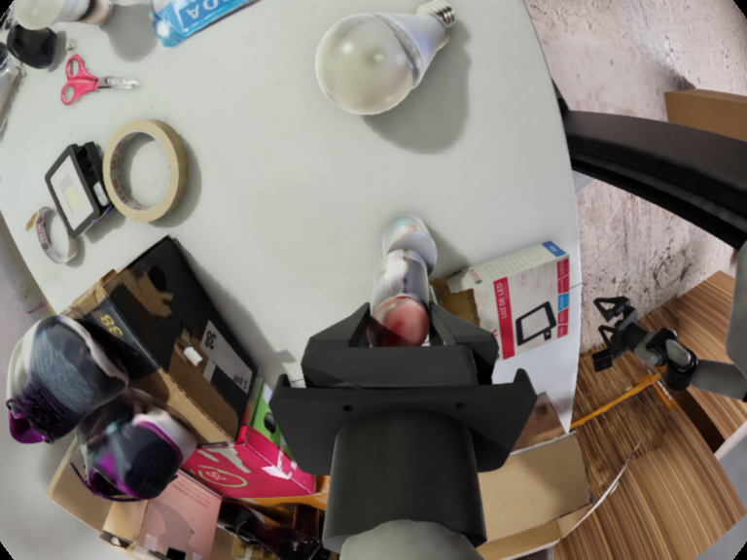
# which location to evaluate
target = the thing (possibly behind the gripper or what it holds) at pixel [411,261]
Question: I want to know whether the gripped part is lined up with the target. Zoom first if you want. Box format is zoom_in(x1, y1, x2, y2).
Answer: zoom_in(300, 190, 500, 390)
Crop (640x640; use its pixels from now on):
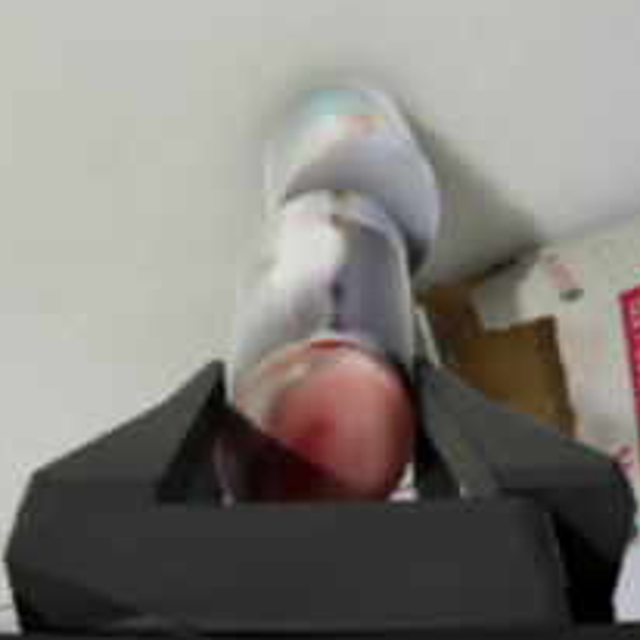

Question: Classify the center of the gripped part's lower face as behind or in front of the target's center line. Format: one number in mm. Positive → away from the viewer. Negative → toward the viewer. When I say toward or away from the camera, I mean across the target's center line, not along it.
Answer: 10

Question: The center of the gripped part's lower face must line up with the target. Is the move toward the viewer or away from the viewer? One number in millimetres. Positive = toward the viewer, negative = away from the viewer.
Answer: 10

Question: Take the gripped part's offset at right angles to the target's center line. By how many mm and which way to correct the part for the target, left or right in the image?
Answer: 12 mm right

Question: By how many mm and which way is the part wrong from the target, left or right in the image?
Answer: 12 mm left

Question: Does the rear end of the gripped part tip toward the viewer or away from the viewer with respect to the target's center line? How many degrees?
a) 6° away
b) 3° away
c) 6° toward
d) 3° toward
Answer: d

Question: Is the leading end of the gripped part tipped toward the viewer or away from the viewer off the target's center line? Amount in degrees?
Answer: away, 3°

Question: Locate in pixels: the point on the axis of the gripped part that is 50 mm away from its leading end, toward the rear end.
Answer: [321, 399]

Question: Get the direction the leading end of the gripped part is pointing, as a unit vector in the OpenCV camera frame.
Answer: [0.07, -0.46, 0.88]

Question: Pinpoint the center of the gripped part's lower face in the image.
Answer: [321, 283]

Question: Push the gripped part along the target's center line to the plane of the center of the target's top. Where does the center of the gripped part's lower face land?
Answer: [320, 277]

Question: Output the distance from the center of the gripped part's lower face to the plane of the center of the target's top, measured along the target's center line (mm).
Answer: 3 mm

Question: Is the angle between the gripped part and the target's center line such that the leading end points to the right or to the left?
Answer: right

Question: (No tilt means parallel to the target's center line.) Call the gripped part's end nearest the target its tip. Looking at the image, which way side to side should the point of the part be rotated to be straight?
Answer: Left

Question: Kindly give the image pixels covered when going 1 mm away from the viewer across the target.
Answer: 3.7

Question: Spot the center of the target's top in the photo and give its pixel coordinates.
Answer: [357, 229]

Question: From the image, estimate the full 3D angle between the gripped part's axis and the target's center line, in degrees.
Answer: 6°
